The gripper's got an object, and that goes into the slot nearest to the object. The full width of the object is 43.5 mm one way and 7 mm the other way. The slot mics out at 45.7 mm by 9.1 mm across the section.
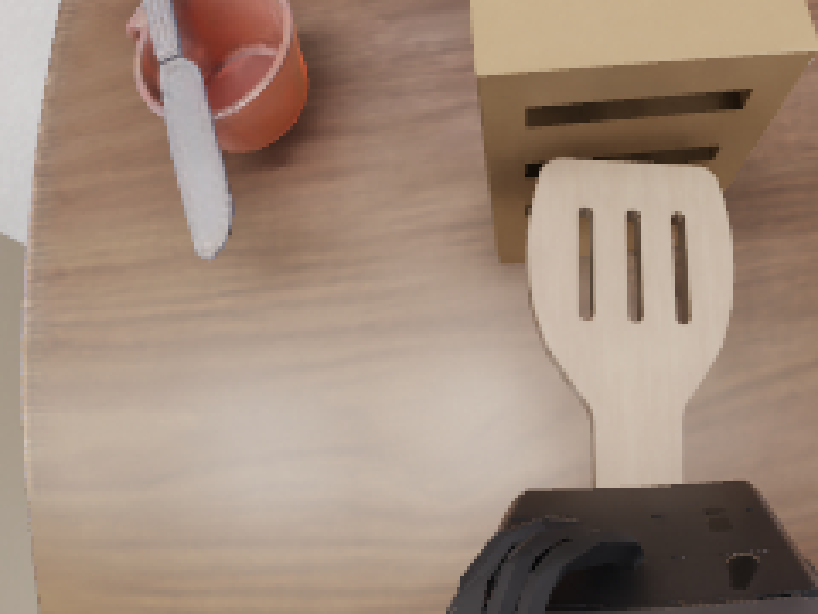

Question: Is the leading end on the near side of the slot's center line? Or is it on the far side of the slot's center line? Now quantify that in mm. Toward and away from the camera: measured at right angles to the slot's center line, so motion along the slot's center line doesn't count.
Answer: 6.9 mm to the near side
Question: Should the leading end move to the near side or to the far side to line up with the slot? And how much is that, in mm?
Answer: 6.9 mm to the far side
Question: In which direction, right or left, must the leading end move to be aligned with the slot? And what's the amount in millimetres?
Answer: 0.5 mm left
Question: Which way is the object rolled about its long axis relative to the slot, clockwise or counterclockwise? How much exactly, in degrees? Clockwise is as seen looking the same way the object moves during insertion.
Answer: 3° clockwise
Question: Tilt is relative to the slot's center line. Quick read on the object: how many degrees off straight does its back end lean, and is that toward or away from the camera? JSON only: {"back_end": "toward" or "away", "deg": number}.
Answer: {"back_end": "toward", "deg": 3}
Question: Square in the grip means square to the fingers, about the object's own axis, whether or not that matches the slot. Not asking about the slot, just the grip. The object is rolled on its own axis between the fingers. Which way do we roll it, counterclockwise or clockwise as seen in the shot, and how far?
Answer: Counterclockwise, 10°
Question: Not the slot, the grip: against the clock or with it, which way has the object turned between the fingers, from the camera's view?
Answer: with
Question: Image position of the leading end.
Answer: (626,167)
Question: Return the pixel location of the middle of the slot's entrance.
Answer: (623,162)
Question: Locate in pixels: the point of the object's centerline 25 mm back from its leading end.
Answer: (629,275)
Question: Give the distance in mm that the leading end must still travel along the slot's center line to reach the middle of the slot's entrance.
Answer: 4.0 mm
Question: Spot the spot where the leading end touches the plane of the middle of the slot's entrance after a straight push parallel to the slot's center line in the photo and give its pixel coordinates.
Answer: (623,150)
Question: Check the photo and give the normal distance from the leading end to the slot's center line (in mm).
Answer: 6.9
